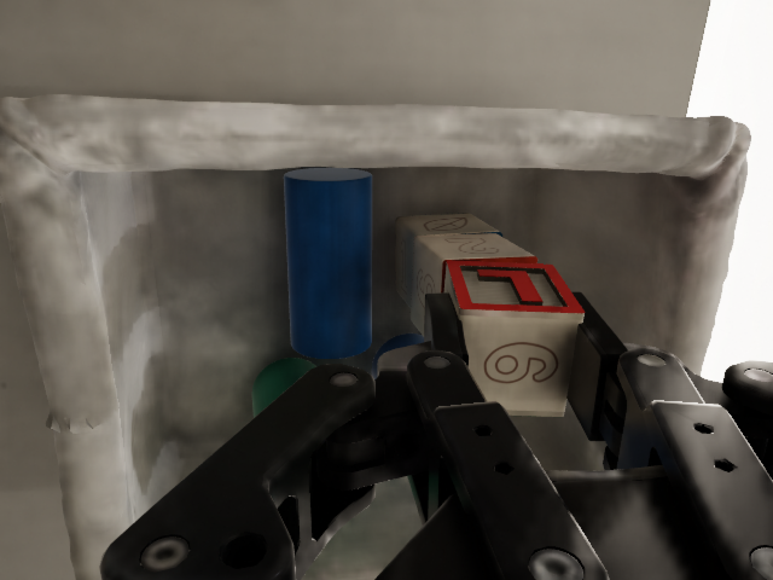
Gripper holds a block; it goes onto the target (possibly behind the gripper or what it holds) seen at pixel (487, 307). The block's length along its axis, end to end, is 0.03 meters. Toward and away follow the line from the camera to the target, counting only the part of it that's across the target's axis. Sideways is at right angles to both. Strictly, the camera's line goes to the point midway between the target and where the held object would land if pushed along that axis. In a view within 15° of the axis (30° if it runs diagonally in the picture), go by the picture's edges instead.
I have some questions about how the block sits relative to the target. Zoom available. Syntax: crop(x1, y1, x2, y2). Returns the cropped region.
crop(360, 170, 580, 390)
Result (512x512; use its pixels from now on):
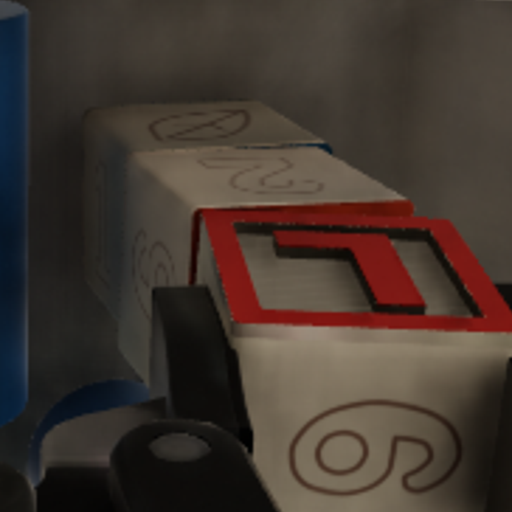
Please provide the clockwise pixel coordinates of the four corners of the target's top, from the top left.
(193, 208), (416, 199), (392, 419), (179, 435)
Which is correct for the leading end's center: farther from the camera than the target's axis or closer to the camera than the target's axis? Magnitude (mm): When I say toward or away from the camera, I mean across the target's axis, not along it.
closer, 2 mm
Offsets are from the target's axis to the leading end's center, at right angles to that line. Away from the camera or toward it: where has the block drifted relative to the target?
Toward it
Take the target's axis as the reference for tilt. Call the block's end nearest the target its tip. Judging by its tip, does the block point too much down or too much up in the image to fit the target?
up
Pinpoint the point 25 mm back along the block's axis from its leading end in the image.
(349, 431)
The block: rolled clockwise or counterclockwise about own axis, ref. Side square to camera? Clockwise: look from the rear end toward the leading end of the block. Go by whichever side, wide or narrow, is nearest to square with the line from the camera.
clockwise
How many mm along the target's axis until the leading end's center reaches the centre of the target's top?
7 mm
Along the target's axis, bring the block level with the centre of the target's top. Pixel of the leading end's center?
(290, 306)
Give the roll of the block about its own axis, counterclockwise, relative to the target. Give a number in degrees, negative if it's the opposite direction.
0
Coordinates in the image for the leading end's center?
(310, 325)
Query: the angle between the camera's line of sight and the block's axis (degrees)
29°
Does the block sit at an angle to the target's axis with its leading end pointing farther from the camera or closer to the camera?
farther
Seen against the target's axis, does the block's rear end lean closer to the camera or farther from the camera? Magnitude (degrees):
closer, 5°
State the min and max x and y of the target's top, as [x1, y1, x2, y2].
[179, 199, 416, 435]
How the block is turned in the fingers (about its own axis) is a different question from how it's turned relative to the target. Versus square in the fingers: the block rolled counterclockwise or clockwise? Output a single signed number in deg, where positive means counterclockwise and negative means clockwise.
-3
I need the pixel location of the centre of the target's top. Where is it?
(297, 318)
